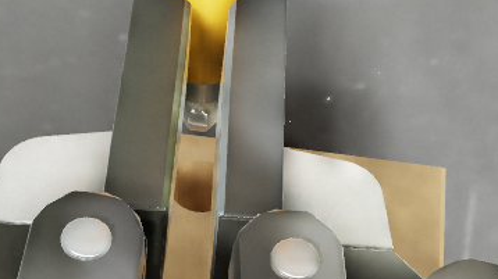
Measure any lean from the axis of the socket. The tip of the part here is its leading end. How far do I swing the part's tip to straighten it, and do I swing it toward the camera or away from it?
3.4°, away from the camera
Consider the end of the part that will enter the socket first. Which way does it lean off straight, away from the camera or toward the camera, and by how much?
Toward the camera, 3.4°
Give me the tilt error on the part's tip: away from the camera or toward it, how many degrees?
Toward the camera, 3.4°
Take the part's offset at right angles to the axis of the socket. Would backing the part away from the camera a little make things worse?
No
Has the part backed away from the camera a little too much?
No
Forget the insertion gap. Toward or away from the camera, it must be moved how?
Away from the camera
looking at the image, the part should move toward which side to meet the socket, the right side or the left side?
the right side
